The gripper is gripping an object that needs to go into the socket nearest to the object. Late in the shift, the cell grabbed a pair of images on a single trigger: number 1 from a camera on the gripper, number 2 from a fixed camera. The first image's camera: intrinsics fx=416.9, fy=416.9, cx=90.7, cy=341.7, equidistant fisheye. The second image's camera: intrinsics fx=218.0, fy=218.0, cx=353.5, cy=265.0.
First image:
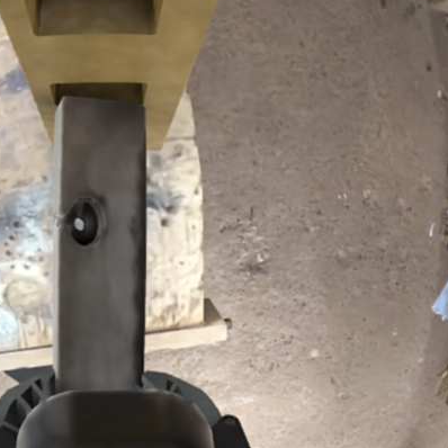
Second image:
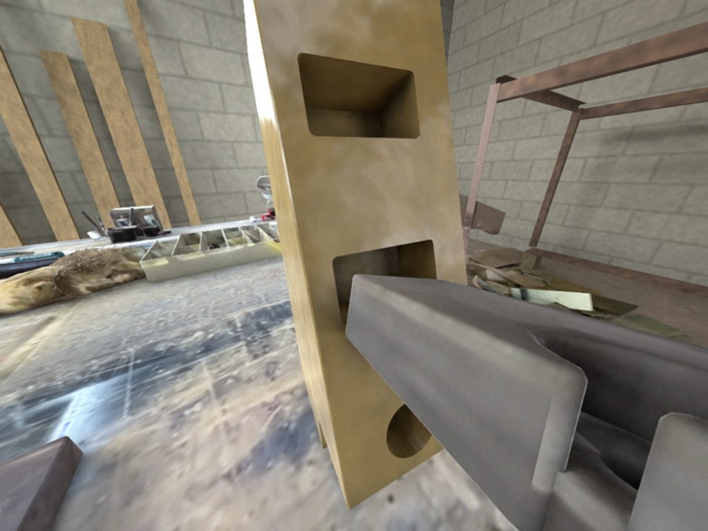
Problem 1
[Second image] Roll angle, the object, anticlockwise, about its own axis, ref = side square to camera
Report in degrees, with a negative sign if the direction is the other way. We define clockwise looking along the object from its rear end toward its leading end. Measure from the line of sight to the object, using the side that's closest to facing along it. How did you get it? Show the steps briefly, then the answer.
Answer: Across its leading end, its midline runs from [391, 332] to [399, 276]
Square to the camera, that would run from [383, 330] to [407, 278]
So it's rolled about 22° anticlockwise
=> 22
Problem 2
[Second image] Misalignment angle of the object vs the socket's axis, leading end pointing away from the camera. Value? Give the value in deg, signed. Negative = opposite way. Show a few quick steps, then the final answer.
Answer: If it were straight, the object would be seen about 35° from end-on
It's seen about 38° from end-on
Its rear end leans 38 - 35 = 3° further from the camera, so its leading end points nearer to the camera
=> -3
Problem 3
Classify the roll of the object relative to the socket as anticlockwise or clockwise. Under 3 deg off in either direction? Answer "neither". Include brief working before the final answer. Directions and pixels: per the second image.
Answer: Across its leading end, its midline runs from [391, 332] to [399, 276]
Matched to the socket, that would run from [398, 331] to [392, 277]
So it's rolled about 15° clockwise
=> clockwise
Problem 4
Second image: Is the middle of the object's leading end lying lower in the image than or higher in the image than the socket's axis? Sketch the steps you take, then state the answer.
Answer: Leading end at [395, 304], socket at [391, 279]
Gap along the axis ≈ 1.3 mm
Pushed straight in, it lands at [393, 303]
Its miss has a component of 23.0 px toward the bottom of the picture
Scale that way ≈ 2.62 px/mm
Offset = 23.0 / 2.62 = 8.8 mm
=> lower
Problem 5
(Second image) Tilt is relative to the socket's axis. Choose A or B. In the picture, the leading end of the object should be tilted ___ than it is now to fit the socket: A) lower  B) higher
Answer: A
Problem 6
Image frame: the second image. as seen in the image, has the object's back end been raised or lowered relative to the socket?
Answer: it's been lowered.
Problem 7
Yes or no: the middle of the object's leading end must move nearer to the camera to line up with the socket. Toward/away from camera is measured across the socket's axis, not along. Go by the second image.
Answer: yes
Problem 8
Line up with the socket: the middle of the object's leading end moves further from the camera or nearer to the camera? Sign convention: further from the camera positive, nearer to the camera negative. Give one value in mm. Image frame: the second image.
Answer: -4.2
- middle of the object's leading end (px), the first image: [98, 105]
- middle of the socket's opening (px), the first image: [98, 94]
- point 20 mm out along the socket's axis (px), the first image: [98, 131]
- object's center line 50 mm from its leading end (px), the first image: [98, 201]
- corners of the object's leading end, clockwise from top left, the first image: [62, 93], [144, 101], [130, 115], [55, 109]
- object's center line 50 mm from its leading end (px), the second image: [562, 387]
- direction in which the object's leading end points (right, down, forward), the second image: [-0.39, -0.12, 0.91]
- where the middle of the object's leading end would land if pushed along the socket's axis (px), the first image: [98, 102]
